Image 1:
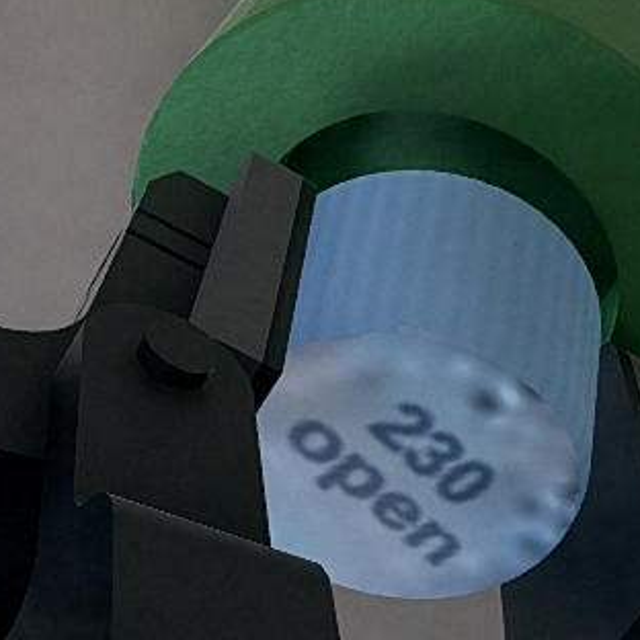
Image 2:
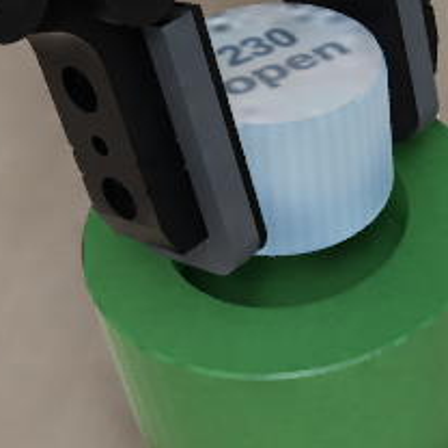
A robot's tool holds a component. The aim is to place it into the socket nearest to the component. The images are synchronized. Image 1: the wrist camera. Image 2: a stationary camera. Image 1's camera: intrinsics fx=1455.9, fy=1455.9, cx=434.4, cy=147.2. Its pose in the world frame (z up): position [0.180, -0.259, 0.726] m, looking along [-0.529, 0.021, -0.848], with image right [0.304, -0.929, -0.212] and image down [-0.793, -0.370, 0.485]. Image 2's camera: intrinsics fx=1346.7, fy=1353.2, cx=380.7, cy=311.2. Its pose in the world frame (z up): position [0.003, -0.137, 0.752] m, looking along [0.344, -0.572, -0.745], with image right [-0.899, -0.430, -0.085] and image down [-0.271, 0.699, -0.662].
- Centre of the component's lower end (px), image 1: x=426, y=309
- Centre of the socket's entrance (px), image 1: x=428, y=277
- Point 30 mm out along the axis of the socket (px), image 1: x=351, y=479
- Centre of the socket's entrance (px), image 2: x=285, y=215
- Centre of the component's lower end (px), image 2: x=282, y=185
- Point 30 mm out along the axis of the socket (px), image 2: x=255, y=59
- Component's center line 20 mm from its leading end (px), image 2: x=272, y=73
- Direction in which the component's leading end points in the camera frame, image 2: [0.02, 0.73, 0.68]
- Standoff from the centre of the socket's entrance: 5 mm
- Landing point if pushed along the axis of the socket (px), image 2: x=286, y=210
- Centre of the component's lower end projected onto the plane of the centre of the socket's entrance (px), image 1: x=437, y=279
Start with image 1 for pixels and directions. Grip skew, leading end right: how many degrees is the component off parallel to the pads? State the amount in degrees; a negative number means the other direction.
0
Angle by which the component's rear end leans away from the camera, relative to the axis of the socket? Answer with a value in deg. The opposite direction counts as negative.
1
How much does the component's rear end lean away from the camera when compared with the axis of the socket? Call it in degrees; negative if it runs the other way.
1
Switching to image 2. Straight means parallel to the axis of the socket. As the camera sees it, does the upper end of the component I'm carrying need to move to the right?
No
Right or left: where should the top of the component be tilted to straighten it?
left
